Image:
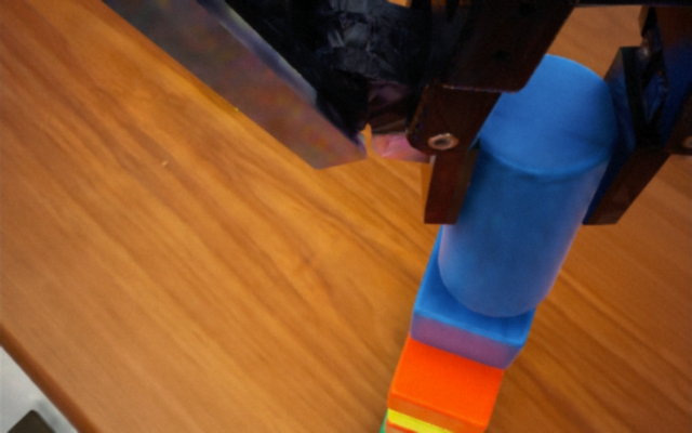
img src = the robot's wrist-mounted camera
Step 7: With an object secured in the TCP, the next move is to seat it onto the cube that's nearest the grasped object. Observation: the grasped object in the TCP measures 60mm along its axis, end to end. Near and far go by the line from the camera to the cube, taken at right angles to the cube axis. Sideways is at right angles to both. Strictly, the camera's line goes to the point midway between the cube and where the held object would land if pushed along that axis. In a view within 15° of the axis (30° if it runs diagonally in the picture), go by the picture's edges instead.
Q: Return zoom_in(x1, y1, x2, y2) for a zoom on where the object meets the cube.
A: zoom_in(262, 3, 692, 433)
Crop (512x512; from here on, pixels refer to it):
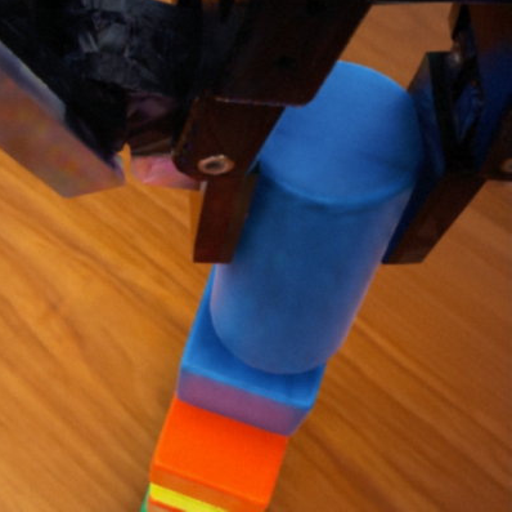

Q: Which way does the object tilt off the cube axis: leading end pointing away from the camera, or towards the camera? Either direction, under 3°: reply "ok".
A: towards

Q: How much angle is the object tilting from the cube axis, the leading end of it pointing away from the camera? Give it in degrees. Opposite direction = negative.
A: -9

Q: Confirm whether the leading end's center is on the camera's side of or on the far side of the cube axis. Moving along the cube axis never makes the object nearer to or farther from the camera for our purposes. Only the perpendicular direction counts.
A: far side

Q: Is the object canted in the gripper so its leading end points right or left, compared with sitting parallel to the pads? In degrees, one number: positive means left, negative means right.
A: 0
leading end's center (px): (279, 310)
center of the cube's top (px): (264, 326)
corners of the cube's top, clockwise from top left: (218, 246), (349, 287), (314, 412), (178, 366)
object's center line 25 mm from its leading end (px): (298, 248)
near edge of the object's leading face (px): (254, 369)
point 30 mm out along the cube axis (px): (285, 276)
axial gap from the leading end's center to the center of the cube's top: 3.7 mm
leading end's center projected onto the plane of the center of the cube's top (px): (277, 316)
